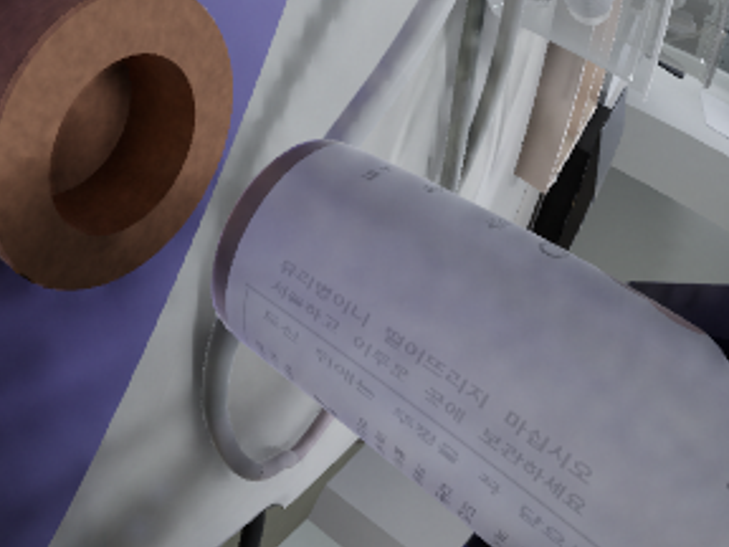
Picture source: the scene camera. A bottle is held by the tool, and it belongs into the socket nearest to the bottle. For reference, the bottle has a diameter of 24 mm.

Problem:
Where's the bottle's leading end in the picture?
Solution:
[284, 236]

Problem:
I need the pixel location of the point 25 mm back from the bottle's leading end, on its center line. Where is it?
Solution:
[473, 355]

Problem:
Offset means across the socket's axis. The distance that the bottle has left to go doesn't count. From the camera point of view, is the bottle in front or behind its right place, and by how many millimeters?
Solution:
Behind, 2.0 mm

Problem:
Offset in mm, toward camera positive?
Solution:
-2.0 mm

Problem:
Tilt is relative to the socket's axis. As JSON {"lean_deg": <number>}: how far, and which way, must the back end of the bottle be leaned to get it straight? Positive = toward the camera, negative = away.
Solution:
{"lean_deg": -8.9}

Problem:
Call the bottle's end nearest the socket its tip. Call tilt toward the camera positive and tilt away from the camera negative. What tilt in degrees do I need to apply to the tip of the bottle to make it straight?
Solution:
+8.9°

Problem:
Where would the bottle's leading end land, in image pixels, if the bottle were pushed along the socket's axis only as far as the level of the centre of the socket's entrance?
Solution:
[136, 154]

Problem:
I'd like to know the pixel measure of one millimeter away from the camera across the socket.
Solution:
5.1

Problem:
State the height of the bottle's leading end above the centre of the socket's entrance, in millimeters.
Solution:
24.1

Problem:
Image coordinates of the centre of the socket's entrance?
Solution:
[128, 148]

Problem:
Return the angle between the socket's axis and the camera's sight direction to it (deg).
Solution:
49.5

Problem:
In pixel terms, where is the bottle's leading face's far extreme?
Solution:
[328, 261]

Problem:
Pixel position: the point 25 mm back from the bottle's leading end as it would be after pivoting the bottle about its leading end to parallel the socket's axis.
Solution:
[480, 354]
